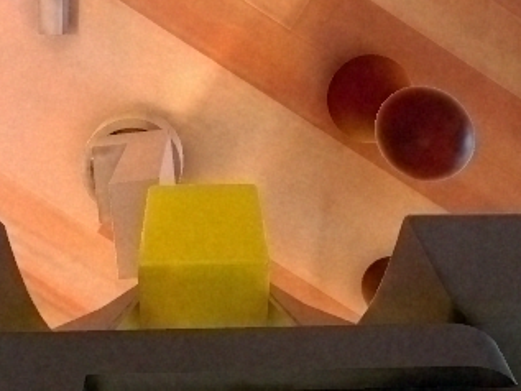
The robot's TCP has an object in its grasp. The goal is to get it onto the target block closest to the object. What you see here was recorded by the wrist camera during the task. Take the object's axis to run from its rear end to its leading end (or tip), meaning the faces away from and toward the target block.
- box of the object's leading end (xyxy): [148, 181, 258, 356]
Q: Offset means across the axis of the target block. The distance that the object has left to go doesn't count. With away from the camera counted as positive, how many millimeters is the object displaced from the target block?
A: 5.4 mm
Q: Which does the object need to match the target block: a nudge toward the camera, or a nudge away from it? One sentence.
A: It needs a nudge toward the camera.
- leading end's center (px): (203, 273)
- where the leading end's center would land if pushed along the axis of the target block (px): (203, 253)
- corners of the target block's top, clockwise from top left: (105, 183), (157, 176), (168, 274), (117, 280)
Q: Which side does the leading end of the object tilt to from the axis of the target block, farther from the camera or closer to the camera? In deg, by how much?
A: closer, 16 degrees
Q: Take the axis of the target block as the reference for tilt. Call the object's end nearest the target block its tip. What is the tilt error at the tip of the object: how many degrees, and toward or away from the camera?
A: 16° toward the camera
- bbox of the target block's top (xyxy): [105, 176, 168, 280]
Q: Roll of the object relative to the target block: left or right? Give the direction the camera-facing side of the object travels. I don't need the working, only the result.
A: right
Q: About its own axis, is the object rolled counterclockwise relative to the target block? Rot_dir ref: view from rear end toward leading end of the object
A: no
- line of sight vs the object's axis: 44 degrees
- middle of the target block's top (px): (137, 228)
